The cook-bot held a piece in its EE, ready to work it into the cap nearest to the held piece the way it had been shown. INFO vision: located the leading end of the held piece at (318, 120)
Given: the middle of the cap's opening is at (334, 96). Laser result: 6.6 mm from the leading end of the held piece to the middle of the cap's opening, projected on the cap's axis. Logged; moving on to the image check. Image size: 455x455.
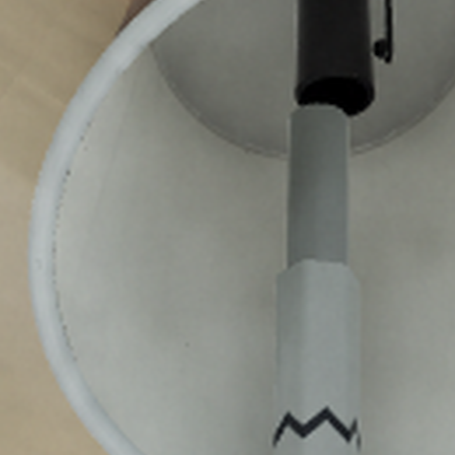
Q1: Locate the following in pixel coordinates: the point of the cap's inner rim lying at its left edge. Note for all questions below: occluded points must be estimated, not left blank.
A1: (300, 97)
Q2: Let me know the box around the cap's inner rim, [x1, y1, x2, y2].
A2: [301, 77, 368, 116]
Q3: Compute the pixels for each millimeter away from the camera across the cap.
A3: 3.8
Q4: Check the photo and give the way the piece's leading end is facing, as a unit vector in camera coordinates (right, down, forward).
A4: [0.01, -0.82, 0.58]
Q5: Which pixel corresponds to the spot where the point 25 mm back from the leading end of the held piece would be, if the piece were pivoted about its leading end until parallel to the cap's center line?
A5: (319, 268)
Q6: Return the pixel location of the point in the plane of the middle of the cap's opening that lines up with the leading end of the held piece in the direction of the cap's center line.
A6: (318, 85)
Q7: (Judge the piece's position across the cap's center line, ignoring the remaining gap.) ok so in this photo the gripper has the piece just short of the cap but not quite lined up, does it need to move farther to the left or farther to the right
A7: farther to the right
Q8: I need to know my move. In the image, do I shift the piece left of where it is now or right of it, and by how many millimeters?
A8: Right of it, 3 mm
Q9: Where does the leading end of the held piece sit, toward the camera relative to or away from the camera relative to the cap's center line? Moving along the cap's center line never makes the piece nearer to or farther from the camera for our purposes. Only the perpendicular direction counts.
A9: Toward
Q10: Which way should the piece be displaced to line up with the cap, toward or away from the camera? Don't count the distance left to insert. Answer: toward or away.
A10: away
